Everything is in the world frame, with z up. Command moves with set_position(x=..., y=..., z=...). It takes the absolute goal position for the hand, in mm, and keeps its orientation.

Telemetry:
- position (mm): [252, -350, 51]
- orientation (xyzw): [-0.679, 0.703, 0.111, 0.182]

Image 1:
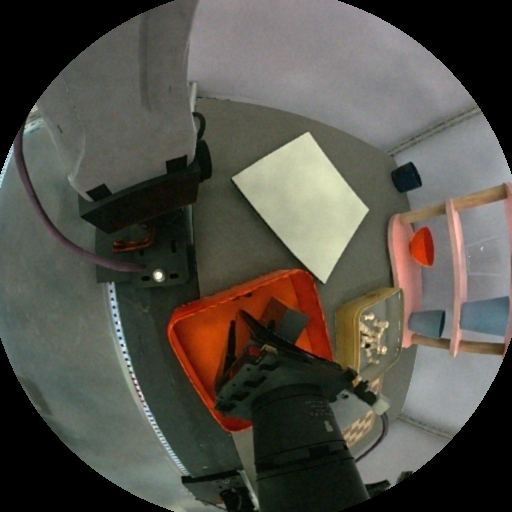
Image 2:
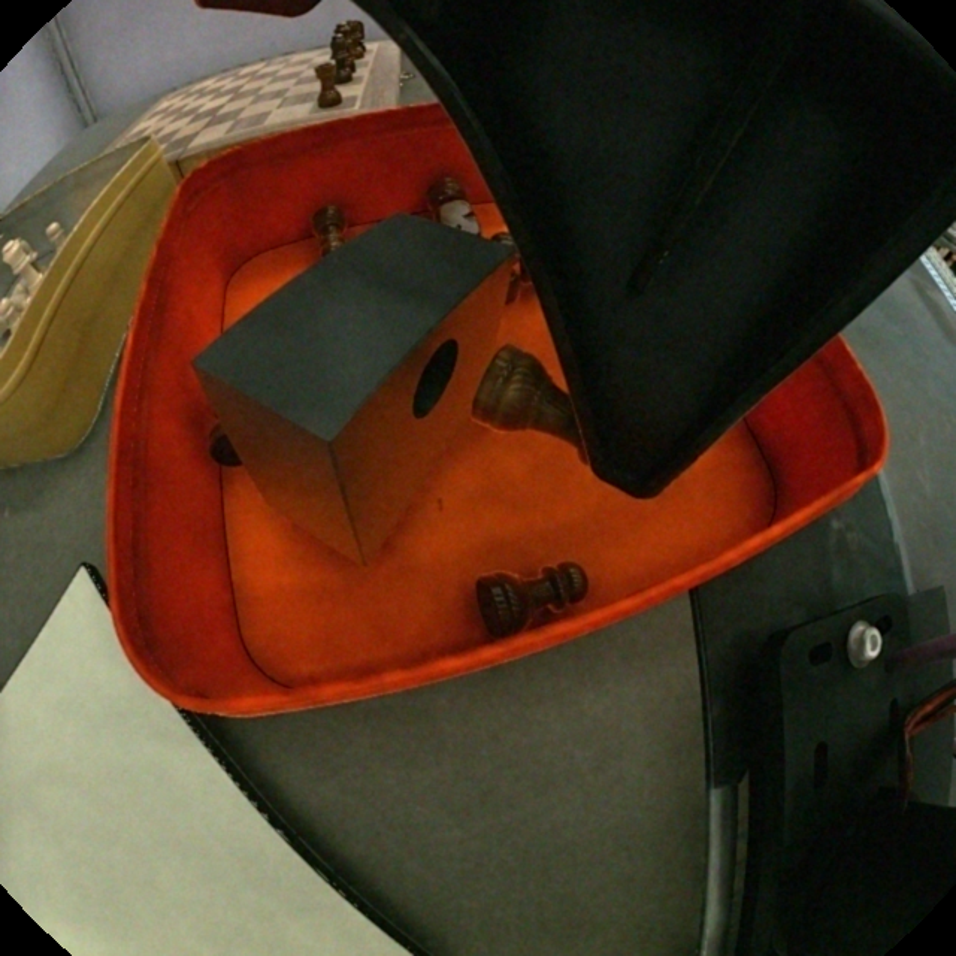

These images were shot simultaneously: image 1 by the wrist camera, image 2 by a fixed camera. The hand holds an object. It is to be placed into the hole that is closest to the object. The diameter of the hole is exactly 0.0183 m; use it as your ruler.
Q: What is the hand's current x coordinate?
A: 252
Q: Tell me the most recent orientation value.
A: [-0.679, 0.703, 0.111, 0.182]
